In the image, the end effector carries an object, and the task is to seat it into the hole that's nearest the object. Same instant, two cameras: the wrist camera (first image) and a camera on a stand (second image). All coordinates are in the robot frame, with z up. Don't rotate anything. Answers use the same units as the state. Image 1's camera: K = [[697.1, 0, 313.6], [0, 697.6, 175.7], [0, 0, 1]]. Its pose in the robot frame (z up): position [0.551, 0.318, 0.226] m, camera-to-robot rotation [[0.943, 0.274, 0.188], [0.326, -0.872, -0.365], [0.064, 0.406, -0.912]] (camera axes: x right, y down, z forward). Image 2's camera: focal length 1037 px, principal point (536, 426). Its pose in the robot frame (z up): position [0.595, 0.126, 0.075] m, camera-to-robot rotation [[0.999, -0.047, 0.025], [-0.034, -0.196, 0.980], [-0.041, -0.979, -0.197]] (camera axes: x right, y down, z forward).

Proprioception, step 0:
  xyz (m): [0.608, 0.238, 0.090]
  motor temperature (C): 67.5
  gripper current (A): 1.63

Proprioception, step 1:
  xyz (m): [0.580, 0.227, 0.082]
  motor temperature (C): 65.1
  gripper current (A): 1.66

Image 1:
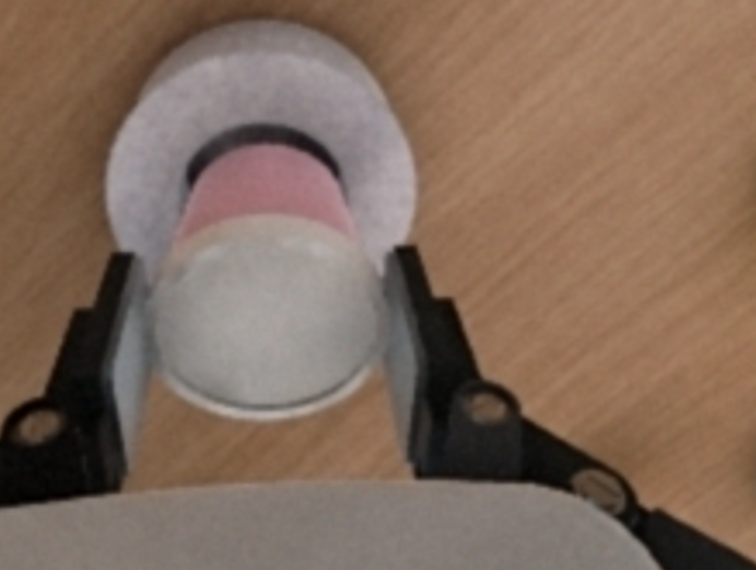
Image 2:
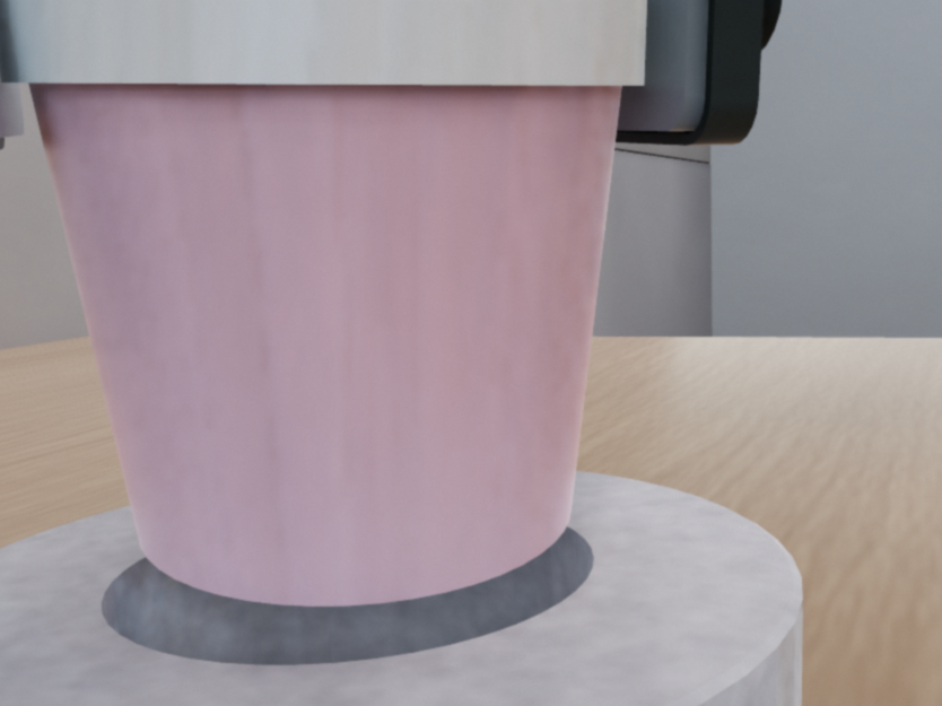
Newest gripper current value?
1.66 A
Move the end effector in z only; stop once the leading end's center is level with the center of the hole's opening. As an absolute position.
[0.580, 0.227, 0.076]
